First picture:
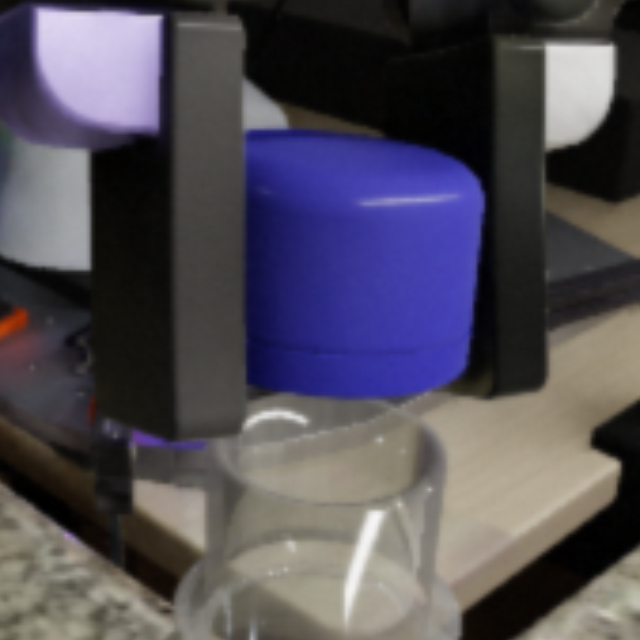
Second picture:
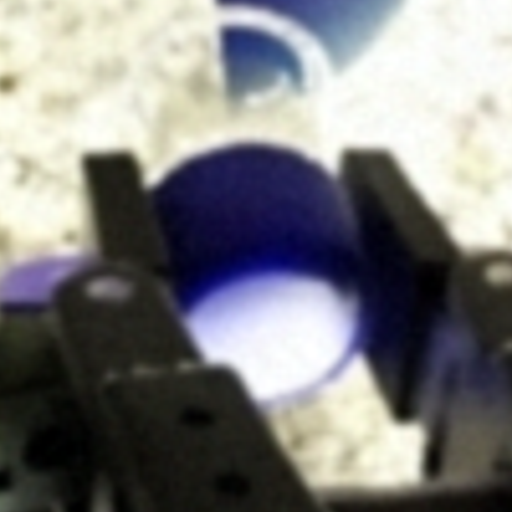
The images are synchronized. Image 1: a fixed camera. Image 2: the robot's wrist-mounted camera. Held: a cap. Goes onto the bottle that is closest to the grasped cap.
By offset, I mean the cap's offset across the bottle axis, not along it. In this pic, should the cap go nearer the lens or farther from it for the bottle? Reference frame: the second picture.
Farther
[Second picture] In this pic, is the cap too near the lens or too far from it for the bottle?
Too near
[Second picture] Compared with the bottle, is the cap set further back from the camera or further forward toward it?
Further forward
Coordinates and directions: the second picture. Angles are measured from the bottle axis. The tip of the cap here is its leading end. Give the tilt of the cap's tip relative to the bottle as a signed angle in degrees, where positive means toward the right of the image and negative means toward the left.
-5°
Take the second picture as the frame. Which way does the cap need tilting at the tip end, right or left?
Right
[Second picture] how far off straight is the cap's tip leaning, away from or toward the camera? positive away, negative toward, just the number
+4°
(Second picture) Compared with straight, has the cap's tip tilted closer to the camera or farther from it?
Farther from the camera.
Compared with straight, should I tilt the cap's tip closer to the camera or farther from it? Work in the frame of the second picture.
Closer to the camera.
